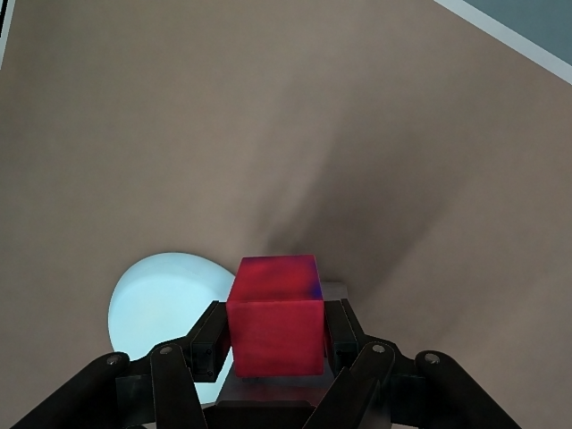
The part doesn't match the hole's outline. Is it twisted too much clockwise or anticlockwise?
anticlockwise
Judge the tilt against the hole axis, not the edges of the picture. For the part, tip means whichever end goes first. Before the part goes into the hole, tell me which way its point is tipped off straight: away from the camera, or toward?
Away
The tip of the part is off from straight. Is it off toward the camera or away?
away
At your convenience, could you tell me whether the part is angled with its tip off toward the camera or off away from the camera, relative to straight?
Away
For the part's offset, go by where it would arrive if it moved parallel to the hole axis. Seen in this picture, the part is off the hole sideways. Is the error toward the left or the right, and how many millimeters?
Toward the left, 7.8 mm
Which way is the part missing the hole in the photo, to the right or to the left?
It's missing it to the left.
